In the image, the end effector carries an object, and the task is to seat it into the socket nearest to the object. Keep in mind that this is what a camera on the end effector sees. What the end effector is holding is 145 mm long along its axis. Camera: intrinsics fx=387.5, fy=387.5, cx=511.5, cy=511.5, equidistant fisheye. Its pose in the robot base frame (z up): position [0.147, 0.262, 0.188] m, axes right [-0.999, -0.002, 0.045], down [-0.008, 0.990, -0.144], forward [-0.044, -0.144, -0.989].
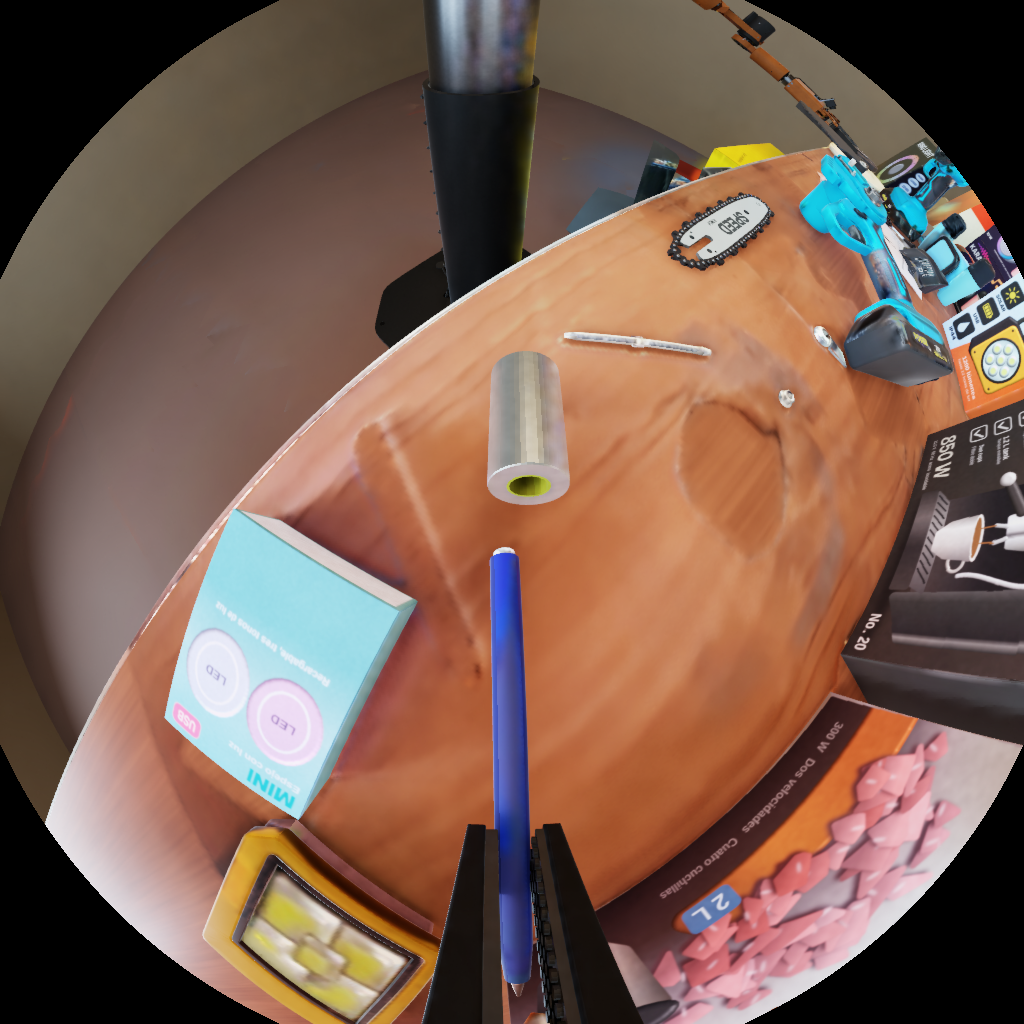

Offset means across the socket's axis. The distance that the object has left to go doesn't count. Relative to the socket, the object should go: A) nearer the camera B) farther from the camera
A
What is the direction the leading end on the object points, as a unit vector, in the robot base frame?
[0.01, -0.91, -0.42]
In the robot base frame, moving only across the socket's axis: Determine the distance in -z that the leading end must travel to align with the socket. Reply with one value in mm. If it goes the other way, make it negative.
-4
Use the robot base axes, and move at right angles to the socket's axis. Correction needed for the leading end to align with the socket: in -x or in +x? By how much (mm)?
-x, 8 mm
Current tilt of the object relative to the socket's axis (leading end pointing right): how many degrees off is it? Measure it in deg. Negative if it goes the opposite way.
-2
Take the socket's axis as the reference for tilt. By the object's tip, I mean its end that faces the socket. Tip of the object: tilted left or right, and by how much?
Left by 2°
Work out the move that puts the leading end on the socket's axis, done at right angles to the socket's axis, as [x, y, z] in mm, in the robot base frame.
[-8.0, -1.2, 3.9]
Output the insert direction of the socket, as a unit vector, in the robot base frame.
[-0.01, -0.95, -0.30]
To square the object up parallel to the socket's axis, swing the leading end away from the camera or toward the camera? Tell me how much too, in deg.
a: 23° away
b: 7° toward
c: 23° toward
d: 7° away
b
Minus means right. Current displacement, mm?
8 mm
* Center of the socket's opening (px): (528, 486)
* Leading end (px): (504, 552)
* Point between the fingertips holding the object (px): (514, 858)
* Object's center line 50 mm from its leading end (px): (508, 712)
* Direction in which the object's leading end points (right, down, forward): [-0.03, -0.84, 0.55]
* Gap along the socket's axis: 22 mm
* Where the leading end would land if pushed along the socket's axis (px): (504, 491)
